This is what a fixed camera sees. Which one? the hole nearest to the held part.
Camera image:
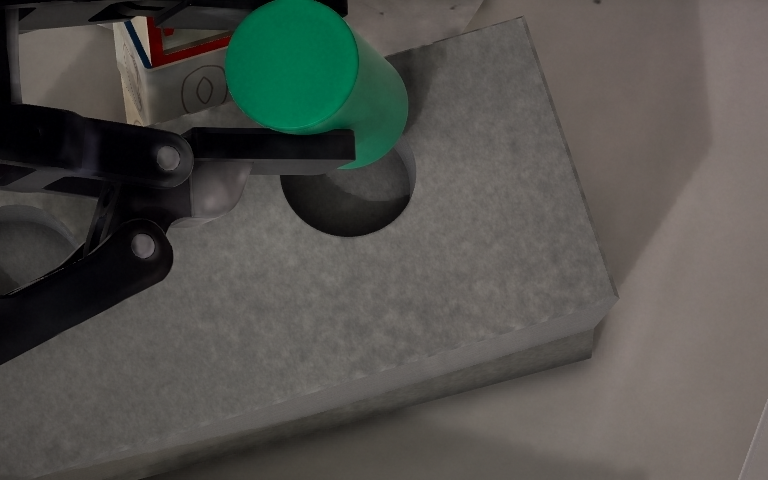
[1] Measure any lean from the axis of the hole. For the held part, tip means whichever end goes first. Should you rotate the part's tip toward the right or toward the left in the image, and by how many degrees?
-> Toward the left, 16°
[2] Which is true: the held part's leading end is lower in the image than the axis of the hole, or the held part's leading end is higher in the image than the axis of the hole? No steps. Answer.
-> Higher
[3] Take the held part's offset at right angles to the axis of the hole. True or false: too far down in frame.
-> False
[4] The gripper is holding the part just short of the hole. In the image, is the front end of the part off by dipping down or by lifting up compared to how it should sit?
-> up
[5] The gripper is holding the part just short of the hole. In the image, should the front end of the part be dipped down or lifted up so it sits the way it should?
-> down
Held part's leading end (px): (347, 108)
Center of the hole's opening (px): (348, 171)
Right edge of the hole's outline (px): (416, 172)
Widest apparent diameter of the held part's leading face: 124 px
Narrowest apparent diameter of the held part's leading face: 119 px
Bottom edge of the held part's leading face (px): (348, 170)
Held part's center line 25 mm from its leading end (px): (323, 91)
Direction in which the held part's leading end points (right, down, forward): [0.20, 0.11, 0.97]
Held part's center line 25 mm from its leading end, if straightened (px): (353, 81)
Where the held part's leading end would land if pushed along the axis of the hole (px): (345, 116)
